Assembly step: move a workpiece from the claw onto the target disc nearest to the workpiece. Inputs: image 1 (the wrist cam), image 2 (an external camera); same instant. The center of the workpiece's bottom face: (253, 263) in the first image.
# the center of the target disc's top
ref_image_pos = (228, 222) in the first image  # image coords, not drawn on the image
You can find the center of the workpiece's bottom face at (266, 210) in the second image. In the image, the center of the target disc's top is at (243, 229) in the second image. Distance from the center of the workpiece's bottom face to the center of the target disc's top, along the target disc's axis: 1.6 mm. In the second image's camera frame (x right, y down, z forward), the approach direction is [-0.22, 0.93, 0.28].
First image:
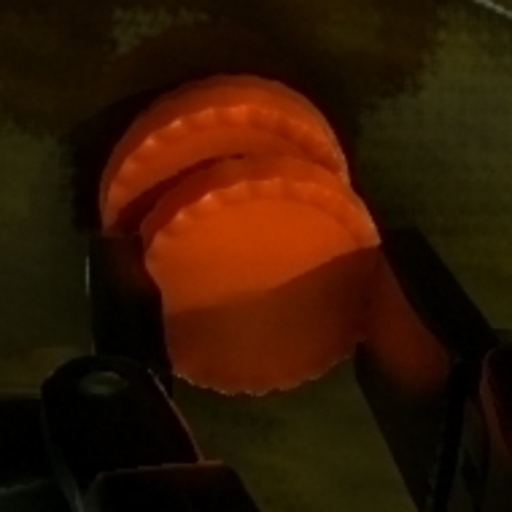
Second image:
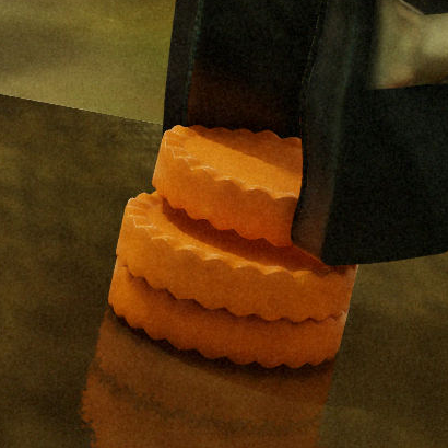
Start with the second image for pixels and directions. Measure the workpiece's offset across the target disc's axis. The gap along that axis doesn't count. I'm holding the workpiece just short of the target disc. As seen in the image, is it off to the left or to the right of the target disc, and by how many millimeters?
To the right, 2 mm

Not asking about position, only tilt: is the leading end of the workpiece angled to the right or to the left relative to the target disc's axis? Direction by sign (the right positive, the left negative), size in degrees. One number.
-1

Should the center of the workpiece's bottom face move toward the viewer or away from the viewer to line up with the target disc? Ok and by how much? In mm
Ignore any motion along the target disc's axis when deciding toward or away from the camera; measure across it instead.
6 mm toward
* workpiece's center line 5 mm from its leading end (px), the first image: (259, 285)
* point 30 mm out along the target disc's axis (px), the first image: (267, 358)
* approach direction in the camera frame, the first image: [-0.01, -0.33, 0.94]
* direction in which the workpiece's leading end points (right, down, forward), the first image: [0.00, -0.35, 0.94]
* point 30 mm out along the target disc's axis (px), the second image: (294, 11)
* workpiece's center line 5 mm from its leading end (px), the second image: (275, 175)
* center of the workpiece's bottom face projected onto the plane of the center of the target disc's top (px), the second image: (264, 221)
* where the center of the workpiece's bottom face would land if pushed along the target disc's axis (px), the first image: (251, 257)

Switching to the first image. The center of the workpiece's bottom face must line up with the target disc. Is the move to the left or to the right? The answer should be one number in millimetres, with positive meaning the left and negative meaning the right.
2

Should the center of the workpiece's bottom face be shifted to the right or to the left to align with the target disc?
left
